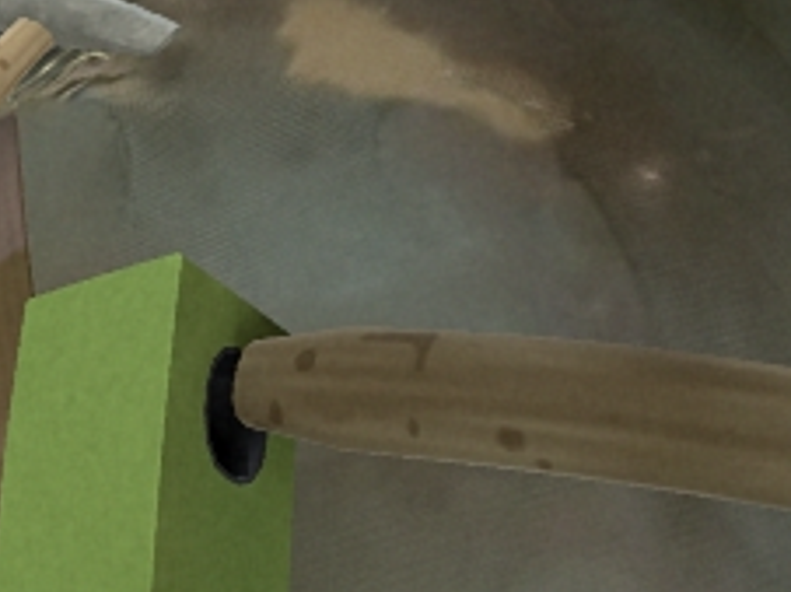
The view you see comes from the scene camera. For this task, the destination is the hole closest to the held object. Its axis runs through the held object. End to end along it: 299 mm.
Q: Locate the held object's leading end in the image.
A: (254, 384)

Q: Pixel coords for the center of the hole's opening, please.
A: (238, 415)

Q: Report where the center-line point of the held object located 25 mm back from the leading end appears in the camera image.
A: (382, 389)

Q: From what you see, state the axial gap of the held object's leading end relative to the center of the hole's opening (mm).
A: 3.7 mm

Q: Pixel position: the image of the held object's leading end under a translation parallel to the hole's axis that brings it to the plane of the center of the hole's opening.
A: (237, 386)

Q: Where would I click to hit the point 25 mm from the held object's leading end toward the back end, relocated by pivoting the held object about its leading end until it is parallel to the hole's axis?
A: (384, 366)

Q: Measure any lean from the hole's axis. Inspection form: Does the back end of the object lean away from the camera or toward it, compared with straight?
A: The back end leans 3° toward the camera.

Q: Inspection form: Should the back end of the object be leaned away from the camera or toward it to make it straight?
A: The back end should be leaned 3° away from the camera.
